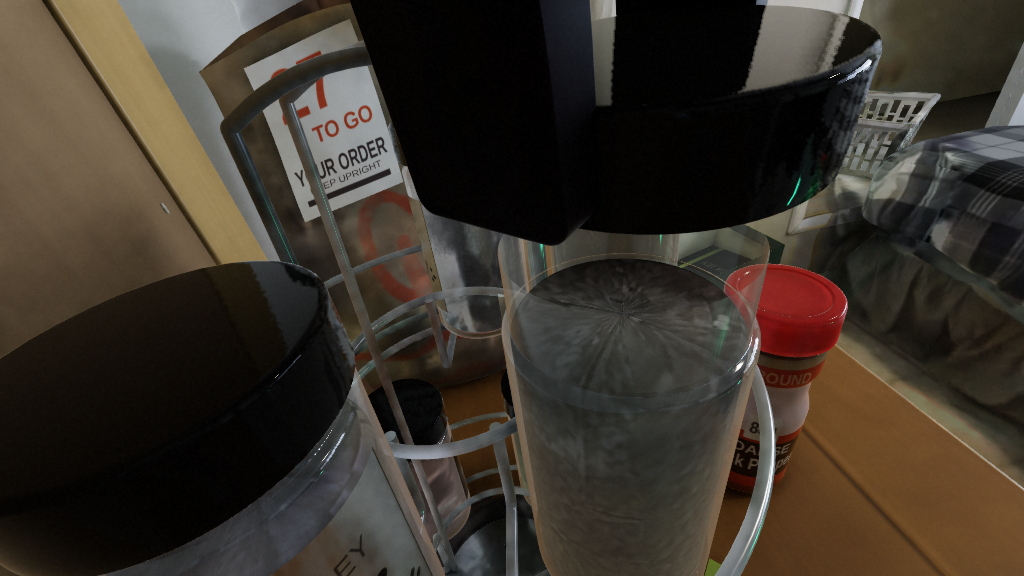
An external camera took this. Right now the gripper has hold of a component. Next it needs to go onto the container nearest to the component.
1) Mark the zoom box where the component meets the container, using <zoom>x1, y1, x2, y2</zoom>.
<zoom>330, 20, 880, 570</zoom>
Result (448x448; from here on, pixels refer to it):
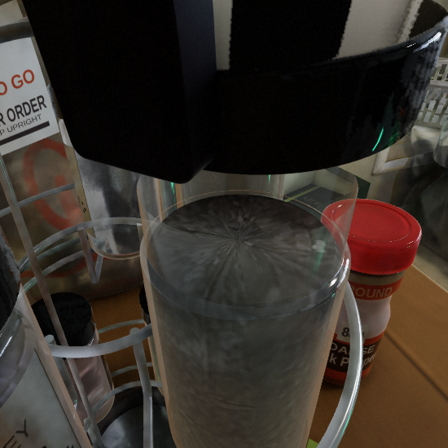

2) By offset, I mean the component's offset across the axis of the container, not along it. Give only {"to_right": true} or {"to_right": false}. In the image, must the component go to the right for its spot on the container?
{"to_right": false}

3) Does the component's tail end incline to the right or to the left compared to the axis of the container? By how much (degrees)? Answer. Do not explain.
0°

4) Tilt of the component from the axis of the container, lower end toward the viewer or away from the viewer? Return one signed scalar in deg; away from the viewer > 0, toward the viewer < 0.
7

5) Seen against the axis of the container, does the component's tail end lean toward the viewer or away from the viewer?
toward
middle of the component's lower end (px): [257, 102]
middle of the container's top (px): [238, 236]
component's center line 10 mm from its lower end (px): [261, 37]
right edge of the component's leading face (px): [411, 94]
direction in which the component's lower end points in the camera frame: [0.14, 0.76, 0.63]
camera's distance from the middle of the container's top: 7.8 cm
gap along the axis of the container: 28.3 mm
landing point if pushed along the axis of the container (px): [251, 236]
